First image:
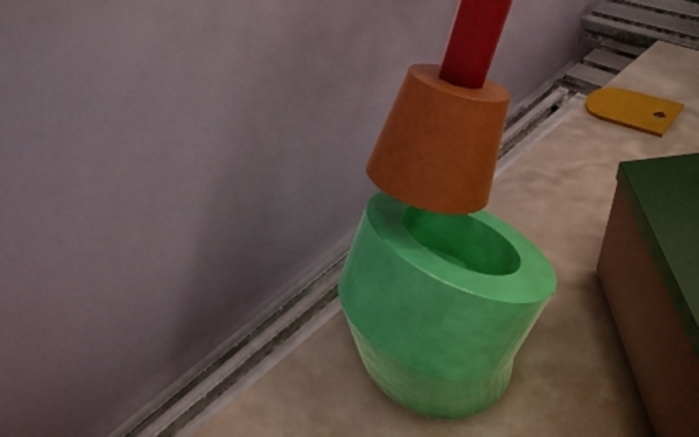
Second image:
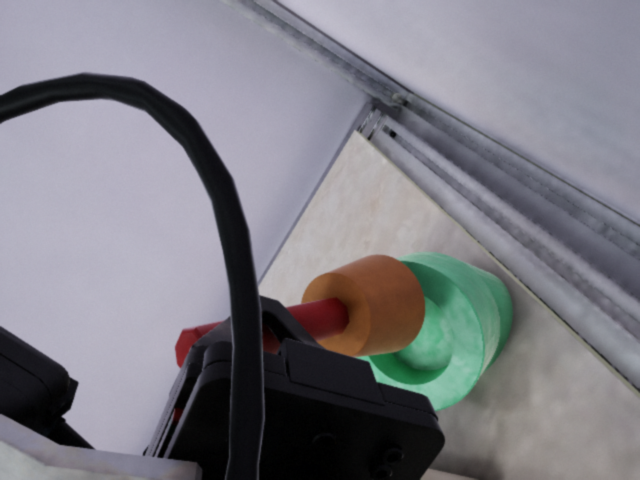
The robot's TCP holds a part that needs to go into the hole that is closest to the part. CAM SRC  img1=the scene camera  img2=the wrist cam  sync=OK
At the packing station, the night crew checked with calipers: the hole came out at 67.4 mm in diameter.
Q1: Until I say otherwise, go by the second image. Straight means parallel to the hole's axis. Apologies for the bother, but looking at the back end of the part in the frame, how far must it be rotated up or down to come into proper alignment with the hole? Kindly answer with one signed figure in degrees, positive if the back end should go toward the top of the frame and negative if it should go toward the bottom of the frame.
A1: -4.6°

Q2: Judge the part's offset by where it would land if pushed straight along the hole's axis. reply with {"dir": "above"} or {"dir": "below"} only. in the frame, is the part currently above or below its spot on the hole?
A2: {"dir": "above"}

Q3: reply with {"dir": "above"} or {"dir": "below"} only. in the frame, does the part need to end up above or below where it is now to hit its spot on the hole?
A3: {"dir": "below"}

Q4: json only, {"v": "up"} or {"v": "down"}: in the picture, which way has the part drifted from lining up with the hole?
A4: {"v": "up"}

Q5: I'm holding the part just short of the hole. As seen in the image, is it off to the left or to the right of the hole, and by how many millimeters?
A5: To the left, 8.5 mm

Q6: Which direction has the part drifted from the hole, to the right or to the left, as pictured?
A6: It has drifted to the left.

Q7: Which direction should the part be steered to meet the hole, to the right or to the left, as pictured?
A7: It should be steered to the right.

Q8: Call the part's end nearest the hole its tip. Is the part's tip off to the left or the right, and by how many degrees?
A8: The right, 4.7°
